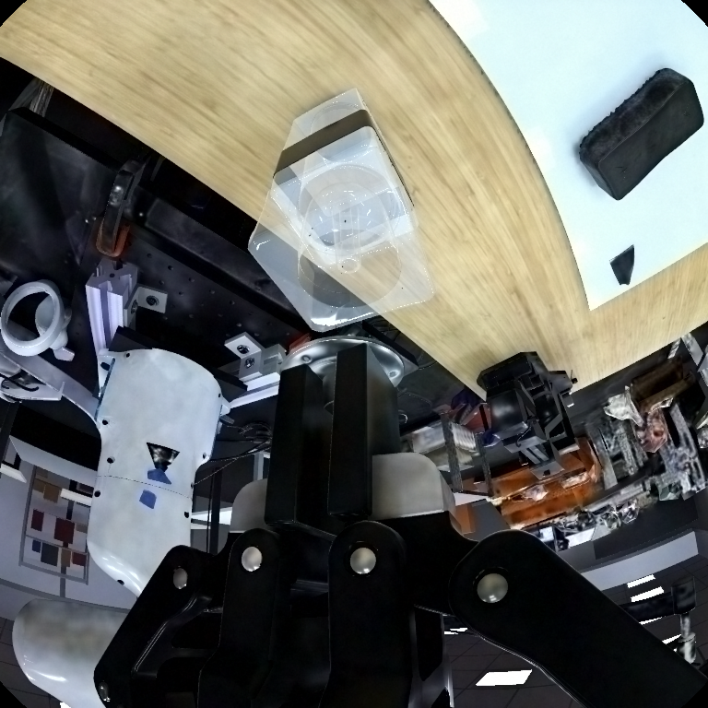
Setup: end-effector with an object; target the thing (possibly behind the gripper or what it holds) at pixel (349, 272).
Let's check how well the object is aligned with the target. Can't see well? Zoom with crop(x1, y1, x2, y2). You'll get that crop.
crop(120, 80, 530, 490)
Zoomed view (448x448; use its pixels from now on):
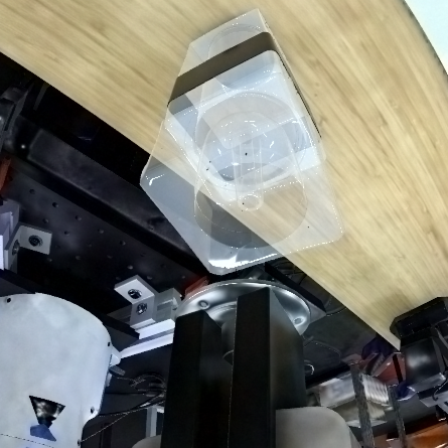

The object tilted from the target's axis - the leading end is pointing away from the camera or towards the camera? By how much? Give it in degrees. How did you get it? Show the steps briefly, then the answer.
If it were straight, the object would be seen about 58° from end-on
It's seen about 58° from end-on
Its tail end leans 58 - 58 = 0°
So: 0 deg

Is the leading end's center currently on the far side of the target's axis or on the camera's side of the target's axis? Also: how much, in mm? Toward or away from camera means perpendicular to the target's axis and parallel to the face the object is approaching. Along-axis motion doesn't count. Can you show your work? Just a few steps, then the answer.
Leading end at (242, 320), target at (250, 210)
Gap along the axis ≈ 31.4 mm
Pushed straight on, it lands at (239, 227)
Its miss has a component of 16.3 px away from the camera
Scale that way ≈ 2.63 px/mm
Offset = 16.3 / 2.63 = 6.2 mm
So: Far side, 6.2 mm

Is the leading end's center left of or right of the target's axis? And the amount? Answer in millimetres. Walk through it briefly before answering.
Leading end at (242, 320), target at (250, 210)
Gap along the axis ≈ 31.4 mm
Pushed straight on, it lands at (239, 227)
Its miss has a component of 12.3 px left
Scale that way ≈ 3.58 px/mm
Offset = 12.3 / 3.58 = 3.4 mm
So: Left, 3.4 mm

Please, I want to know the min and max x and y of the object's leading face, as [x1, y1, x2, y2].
[174, 278, 310, 351]

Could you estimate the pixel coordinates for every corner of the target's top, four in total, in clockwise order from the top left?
(133, 180), (307, 110), (348, 239), (213, 279)

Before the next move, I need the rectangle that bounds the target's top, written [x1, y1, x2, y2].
[133, 110, 348, 279]

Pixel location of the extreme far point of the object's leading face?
(245, 351)

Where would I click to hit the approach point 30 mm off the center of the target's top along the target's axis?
(257, 299)

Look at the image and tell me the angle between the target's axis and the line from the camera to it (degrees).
41 deg

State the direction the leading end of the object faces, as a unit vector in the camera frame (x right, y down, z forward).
[-0.06, -0.82, 0.58]
